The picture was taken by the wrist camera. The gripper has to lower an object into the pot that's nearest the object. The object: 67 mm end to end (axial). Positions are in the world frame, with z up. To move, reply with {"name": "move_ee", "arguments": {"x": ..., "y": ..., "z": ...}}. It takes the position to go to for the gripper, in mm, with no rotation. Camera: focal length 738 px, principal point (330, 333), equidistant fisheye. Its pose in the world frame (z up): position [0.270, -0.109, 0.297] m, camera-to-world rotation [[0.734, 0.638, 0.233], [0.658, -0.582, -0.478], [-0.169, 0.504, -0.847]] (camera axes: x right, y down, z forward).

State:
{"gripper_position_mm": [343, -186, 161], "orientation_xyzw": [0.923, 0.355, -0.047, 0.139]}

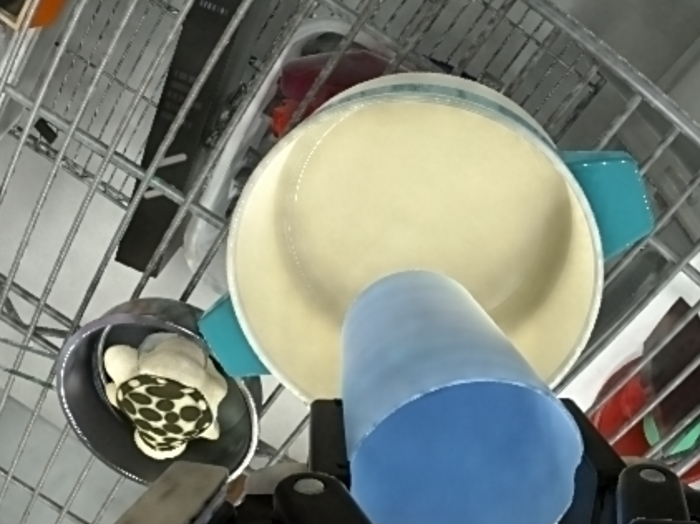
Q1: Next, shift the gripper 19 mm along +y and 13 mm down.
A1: {"name": "move_ee", "arguments": {"x": 343, "y": -167, "z": 148}}
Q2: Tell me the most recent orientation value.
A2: [0.923, 0.355, -0.047, 0.139]
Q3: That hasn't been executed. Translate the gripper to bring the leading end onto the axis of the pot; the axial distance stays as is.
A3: {"name": "move_ee", "arguments": {"x": 346, "y": -192, "z": 161}}
